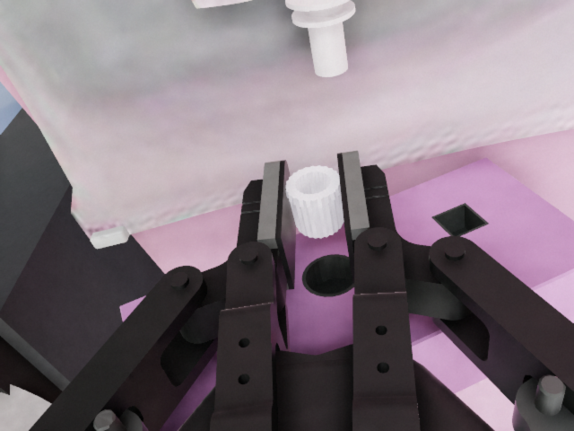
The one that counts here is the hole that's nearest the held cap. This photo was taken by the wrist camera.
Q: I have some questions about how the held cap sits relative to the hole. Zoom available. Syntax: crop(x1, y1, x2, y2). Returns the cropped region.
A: crop(260, 180, 440, 360)
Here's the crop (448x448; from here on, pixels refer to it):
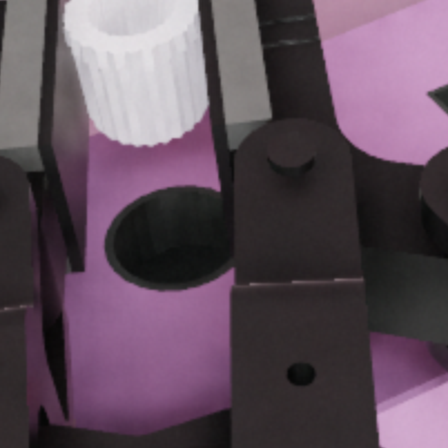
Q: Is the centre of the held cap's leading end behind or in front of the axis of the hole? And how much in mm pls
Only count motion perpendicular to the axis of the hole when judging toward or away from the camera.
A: behind, 8 mm
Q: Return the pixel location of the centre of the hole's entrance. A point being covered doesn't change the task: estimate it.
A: (176, 236)
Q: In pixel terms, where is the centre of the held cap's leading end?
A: (150, 110)
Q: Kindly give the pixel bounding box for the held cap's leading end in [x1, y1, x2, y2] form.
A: [91, 70, 210, 152]
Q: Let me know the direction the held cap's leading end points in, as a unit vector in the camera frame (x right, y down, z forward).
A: [0.18, 0.74, 0.65]
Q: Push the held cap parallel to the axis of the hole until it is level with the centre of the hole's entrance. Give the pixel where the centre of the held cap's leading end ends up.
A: (168, 196)
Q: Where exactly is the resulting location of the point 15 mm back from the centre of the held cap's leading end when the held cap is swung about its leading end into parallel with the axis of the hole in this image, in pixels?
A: (131, 18)
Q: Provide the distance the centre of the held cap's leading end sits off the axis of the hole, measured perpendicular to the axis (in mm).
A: 8 mm
